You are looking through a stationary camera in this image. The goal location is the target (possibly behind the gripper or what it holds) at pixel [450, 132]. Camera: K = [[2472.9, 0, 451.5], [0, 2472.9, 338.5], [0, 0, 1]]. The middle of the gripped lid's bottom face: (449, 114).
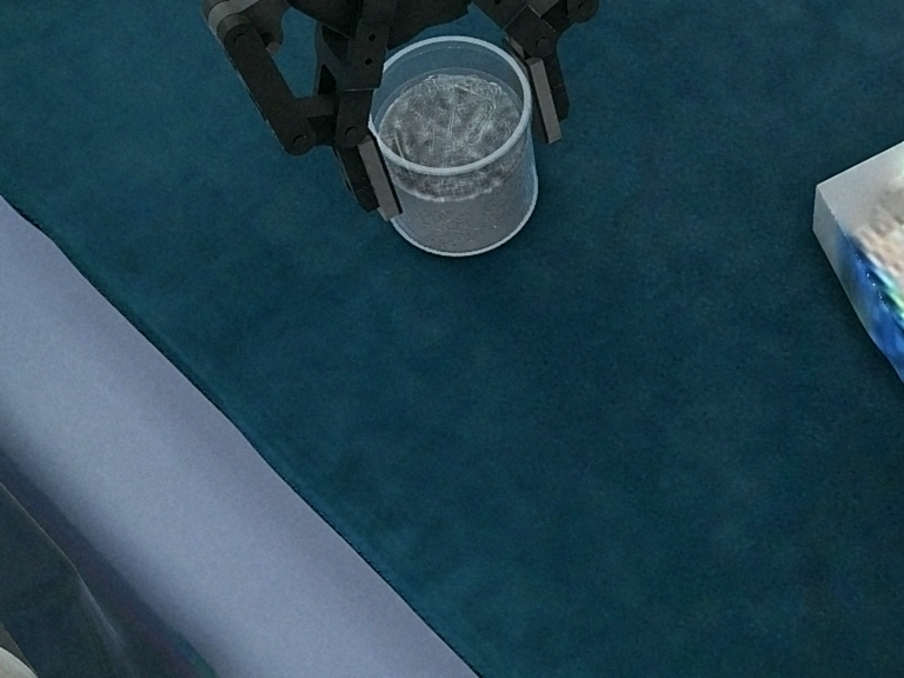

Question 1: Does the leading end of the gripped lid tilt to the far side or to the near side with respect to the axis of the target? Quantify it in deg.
0.9° to the near side
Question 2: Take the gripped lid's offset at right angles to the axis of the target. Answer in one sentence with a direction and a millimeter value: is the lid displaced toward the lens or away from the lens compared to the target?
It is displaced 3 mm toward the lens.
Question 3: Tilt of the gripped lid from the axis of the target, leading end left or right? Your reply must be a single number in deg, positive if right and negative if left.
-0.5
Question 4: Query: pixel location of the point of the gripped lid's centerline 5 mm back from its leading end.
(447, 106)
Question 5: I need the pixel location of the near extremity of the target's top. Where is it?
(462, 199)
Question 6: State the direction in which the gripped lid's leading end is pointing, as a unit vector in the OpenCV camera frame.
[0.09, 0.49, 0.87]
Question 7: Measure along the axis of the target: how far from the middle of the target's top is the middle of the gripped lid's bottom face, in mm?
15 mm
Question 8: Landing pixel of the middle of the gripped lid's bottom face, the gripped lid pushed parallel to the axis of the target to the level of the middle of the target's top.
(453, 138)
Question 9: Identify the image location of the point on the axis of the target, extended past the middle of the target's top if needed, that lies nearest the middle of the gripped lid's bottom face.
(446, 109)
